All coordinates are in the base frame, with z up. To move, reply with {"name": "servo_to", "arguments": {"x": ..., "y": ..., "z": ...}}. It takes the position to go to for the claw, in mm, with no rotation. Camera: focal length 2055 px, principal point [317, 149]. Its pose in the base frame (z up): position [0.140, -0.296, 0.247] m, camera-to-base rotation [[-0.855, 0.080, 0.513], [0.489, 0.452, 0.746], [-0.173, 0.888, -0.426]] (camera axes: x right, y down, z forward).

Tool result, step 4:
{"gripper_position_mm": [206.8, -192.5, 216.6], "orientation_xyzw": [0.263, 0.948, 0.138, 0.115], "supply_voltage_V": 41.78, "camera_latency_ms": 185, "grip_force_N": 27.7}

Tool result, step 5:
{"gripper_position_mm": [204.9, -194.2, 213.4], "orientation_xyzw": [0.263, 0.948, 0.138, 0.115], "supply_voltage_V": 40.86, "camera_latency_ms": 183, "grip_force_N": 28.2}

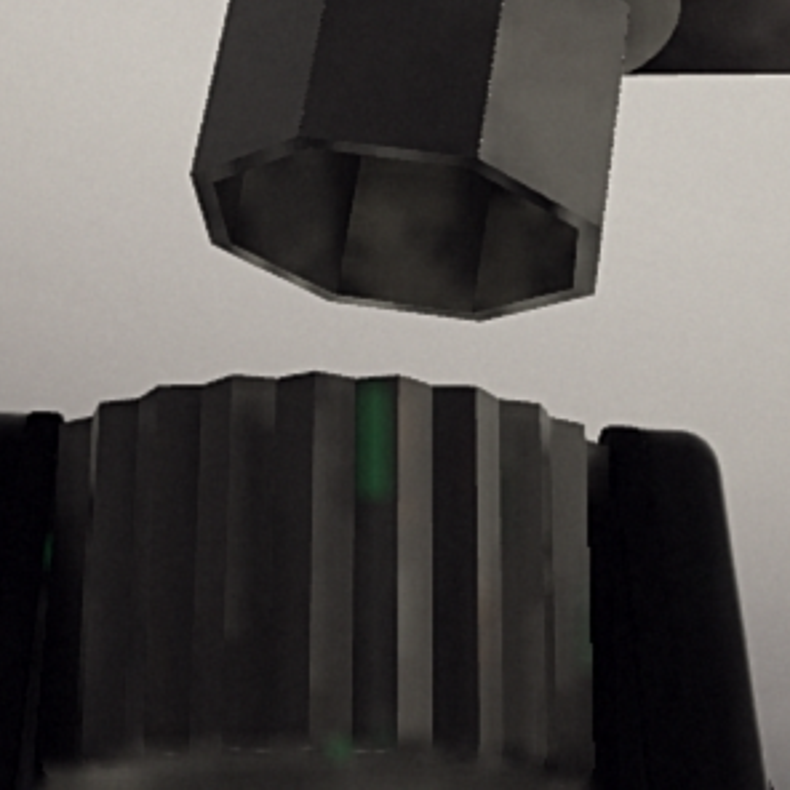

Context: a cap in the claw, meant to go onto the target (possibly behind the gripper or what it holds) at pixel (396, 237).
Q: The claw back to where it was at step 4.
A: {"name": "servo_to", "arguments": {"x": 206.8, "y": -192.5, "z": 216.6}}
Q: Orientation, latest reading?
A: [0.263, 0.948, 0.138, 0.115]
